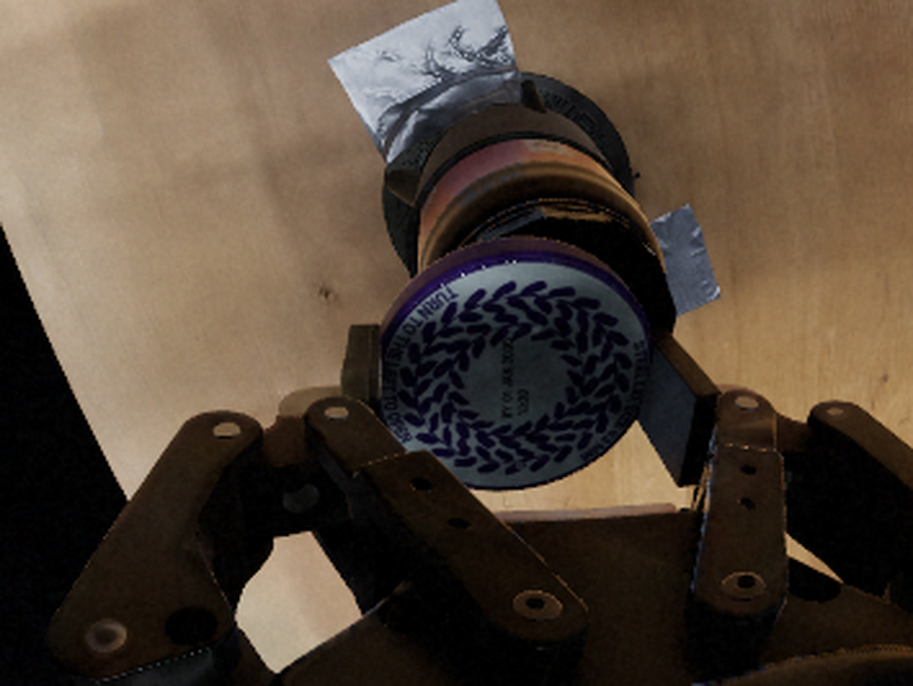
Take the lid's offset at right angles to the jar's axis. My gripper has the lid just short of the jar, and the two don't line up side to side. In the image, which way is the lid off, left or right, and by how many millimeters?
Left, 13.2 mm
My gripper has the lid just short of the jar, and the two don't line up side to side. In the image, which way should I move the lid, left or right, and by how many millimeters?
Right, 13.2 mm
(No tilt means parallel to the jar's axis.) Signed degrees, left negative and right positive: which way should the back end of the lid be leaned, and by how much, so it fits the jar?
-2.0°
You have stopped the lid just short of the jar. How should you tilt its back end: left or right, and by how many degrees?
Left, 2.0°
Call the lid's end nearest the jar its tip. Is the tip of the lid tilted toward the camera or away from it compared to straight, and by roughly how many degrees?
Toward the camera, 6.0°
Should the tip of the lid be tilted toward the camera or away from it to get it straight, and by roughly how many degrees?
Away from the camera, 6.0°
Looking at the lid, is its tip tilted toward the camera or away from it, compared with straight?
toward
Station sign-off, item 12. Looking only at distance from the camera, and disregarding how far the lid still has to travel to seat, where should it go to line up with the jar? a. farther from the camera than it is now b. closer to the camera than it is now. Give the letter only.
b
